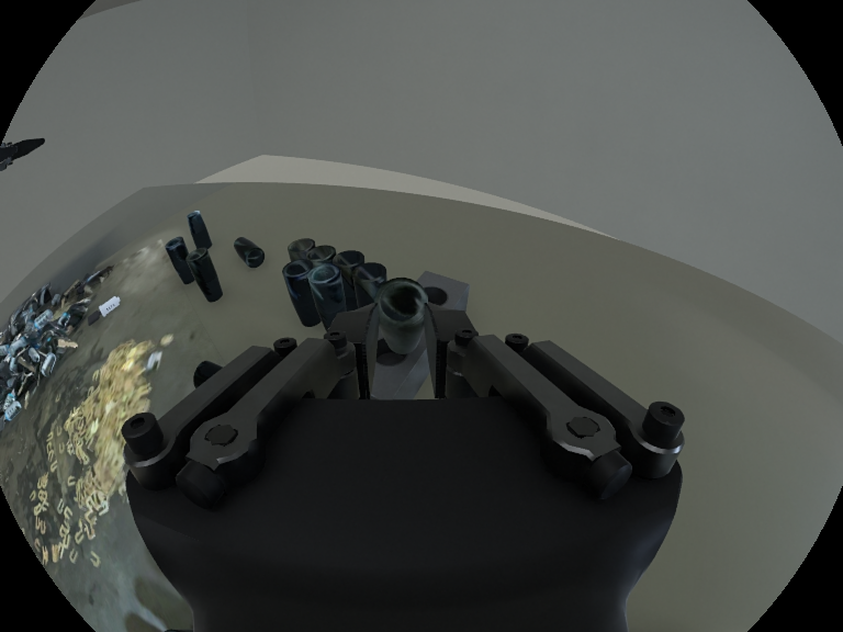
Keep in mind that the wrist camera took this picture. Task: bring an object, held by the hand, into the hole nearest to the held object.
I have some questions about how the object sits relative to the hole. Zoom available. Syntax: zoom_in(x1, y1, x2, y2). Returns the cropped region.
zoom_in(340, 240, 500, 400)
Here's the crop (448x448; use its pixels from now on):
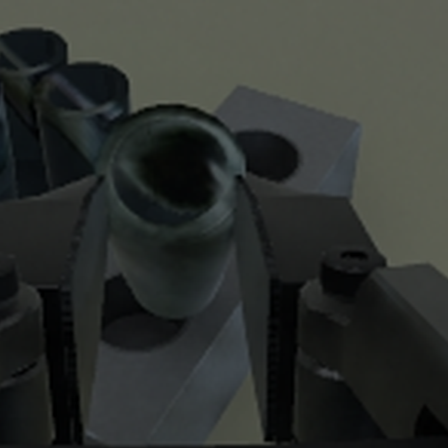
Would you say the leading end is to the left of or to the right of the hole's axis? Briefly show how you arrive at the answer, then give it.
Leading end at [174, 276], hole at [136, 309]
Gap along the axis ≈ 7.2 mm
Pushed straight in, it lands at [175, 298]
Its miss has a component of 39.2 px to the right
Scale that way ≈ 4.64 px/mm
Offset = 39.2 / 4.64 = 8.4 mm
=> right
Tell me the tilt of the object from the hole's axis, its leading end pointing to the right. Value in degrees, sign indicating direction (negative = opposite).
1
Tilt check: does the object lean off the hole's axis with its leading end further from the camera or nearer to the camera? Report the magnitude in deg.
further, 24°
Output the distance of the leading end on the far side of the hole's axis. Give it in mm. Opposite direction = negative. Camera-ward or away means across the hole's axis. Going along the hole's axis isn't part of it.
2.3
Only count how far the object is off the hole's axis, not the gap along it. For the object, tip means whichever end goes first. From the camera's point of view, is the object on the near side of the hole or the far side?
The far side.
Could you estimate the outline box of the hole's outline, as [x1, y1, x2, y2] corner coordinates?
[85, 271, 188, 349]
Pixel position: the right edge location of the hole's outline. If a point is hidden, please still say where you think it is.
[188, 305]
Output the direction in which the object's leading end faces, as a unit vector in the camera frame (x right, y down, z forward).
[-0.04, 0.39, 0.92]
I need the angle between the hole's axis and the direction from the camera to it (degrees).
41°
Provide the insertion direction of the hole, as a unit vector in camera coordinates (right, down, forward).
[-0.02, 0.73, 0.68]
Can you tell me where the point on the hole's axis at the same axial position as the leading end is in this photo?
[134, 286]
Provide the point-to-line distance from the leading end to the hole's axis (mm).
8.7 mm
